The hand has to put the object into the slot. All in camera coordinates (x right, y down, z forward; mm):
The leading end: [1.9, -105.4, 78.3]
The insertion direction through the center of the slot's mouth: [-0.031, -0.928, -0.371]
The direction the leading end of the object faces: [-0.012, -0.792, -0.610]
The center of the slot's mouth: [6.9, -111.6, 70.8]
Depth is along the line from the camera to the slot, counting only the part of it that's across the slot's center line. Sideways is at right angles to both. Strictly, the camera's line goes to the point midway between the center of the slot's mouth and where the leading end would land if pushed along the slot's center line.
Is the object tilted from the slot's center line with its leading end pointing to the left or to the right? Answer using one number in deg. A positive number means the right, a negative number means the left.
2

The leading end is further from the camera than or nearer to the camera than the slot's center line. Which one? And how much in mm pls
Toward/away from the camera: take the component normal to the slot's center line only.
Further, 4 mm

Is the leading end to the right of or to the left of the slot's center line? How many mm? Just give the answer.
Left, 6 mm

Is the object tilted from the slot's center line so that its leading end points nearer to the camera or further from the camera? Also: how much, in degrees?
Nearer, 16°
